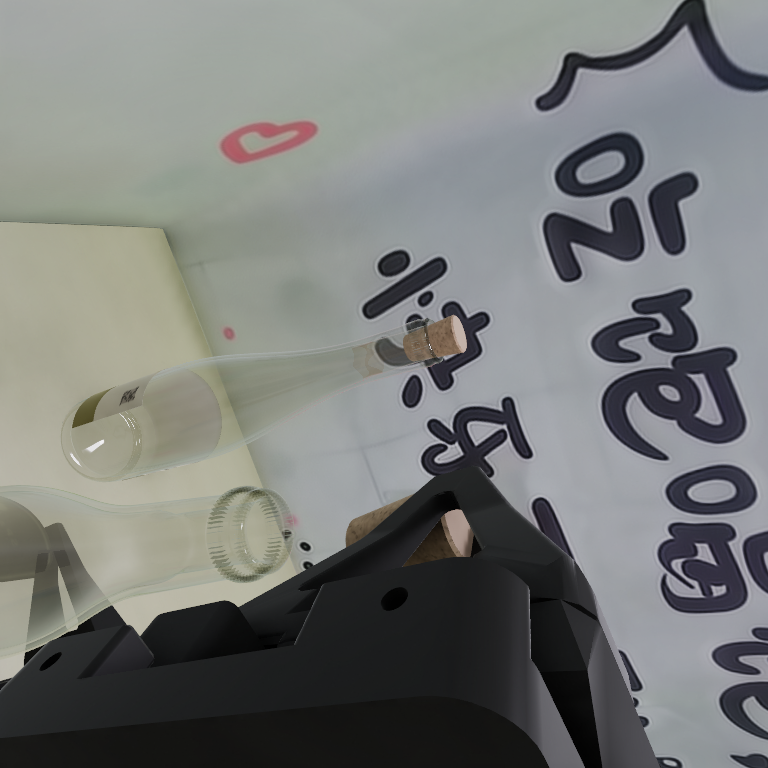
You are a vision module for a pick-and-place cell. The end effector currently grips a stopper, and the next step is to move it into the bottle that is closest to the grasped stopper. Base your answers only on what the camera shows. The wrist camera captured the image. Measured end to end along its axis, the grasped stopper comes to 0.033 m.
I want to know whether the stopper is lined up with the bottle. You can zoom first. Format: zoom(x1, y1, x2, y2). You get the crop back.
zoom(110, 410, 420, 720)
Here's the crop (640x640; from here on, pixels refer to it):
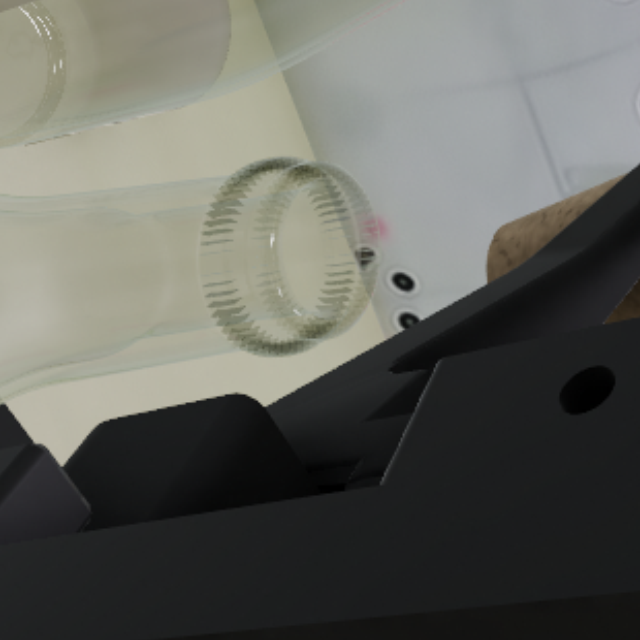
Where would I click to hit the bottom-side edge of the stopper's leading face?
(528, 342)
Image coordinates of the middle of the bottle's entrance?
(331, 246)
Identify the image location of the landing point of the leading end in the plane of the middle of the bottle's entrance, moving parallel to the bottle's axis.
(335, 303)
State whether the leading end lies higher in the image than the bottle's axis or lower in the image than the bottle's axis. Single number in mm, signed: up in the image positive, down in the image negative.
-9
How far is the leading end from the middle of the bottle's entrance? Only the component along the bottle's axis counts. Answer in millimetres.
34 mm
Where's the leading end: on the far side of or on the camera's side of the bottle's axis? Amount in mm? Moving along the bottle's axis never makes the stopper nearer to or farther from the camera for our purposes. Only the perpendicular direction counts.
0 mm
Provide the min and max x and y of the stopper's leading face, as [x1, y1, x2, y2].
[482, 224, 547, 342]
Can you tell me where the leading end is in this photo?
(516, 282)
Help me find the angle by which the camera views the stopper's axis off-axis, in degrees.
58°
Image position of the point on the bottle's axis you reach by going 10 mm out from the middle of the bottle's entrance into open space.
(381, 239)
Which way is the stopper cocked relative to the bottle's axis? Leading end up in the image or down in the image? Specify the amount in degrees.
Down, 7°
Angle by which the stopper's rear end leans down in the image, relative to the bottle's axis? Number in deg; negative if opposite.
-7
